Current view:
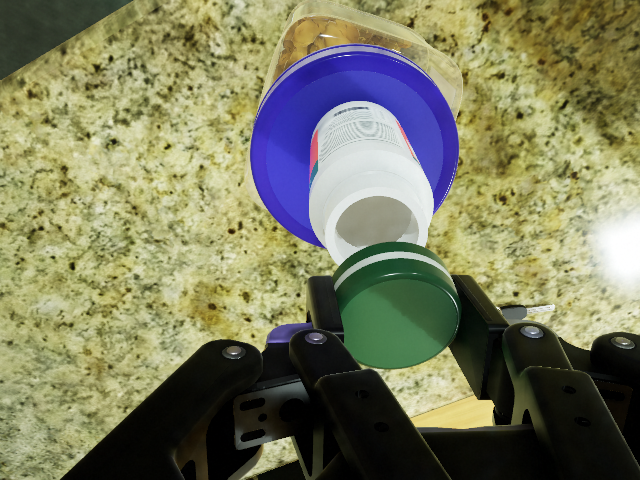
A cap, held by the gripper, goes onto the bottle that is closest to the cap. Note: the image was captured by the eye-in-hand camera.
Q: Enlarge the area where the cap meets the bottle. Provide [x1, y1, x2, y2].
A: [240, 170, 510, 440]
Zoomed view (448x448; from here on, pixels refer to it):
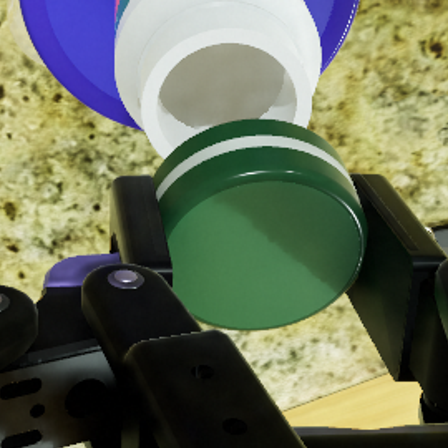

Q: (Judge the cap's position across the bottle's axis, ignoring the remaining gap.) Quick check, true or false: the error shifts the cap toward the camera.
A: False

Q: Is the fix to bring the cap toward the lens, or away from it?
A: Toward the lens, 2 mm.

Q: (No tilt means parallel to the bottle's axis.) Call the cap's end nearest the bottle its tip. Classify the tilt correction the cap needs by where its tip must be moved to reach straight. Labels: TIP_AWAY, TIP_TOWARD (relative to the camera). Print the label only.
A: TIP_AWAY

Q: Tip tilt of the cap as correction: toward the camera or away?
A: As correction, the tip should be tilted 6.8° away from the camera.
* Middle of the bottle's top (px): (226, 107)
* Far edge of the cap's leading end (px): (263, 275)
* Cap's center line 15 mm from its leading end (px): (260, 258)
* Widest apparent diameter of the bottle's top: 172 px
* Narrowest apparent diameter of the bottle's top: 151 px
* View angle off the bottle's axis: 27.7°
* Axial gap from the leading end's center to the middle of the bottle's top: 36 mm
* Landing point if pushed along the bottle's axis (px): (228, 114)
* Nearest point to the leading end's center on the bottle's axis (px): (245, 196)
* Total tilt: 6.8°
